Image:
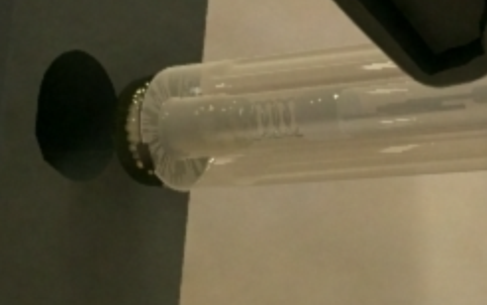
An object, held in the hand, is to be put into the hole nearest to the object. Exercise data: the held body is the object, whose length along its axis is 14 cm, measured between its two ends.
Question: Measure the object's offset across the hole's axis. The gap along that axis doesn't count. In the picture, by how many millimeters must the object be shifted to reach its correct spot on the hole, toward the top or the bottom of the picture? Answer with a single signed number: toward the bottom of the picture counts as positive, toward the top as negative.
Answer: -2.2 mm
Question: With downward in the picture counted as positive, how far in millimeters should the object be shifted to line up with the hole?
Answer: -2.2 mm
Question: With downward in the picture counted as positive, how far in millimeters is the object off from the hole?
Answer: +2.2 mm
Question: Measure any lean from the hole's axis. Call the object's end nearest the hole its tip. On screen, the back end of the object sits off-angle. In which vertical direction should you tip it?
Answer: Down
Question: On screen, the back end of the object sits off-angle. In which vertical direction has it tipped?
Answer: Up
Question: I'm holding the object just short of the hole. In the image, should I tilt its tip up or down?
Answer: Up
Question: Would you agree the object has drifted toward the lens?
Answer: No
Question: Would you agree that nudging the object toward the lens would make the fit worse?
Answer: No
